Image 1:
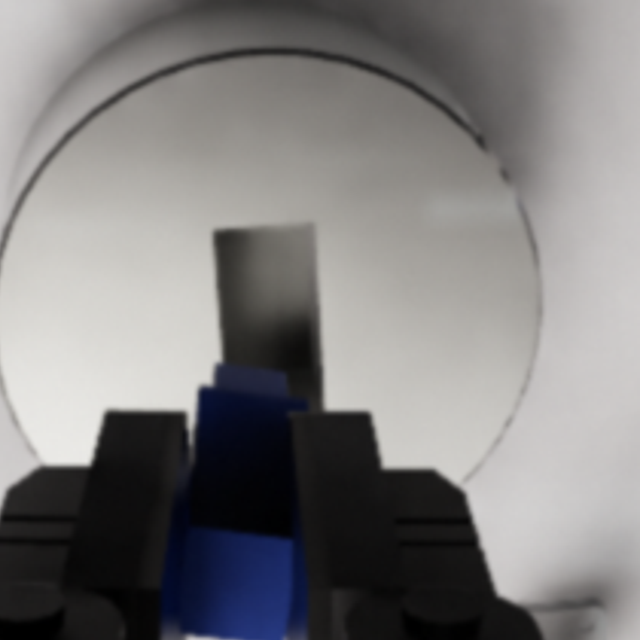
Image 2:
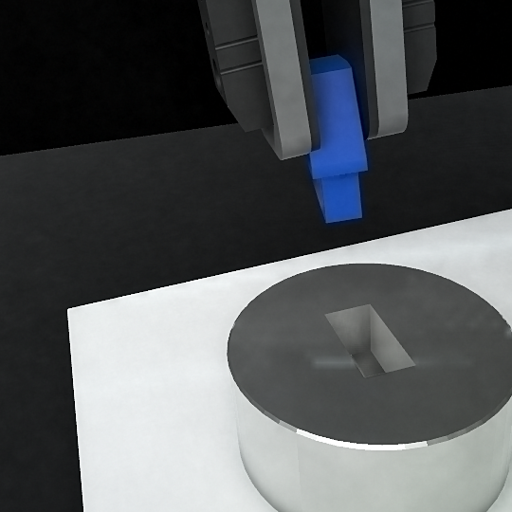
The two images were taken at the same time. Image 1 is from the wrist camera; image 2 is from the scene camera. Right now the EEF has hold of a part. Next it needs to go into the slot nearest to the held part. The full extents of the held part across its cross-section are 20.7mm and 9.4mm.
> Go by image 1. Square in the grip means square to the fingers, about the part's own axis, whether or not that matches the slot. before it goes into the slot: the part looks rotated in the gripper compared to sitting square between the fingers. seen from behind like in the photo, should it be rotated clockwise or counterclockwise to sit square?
counterclockwise

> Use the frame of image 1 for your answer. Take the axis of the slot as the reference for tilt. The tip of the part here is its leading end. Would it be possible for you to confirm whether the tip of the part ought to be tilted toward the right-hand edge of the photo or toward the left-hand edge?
It ought to be tilted toward the left-hand edge.

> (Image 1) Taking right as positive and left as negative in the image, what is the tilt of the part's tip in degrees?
3°

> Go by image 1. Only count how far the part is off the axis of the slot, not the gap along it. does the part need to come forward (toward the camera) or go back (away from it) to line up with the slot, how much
back, 1.0 mm

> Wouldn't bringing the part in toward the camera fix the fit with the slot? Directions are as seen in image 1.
No

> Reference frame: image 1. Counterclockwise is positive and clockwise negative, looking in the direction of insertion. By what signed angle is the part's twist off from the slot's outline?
-12°

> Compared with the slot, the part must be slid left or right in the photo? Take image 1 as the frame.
Right

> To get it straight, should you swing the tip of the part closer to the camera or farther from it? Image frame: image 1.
closer

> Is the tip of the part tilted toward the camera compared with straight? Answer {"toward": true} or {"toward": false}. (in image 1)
{"toward": false}

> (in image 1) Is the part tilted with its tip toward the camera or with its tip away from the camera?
It's tilted 2° with its tip away from the camera.
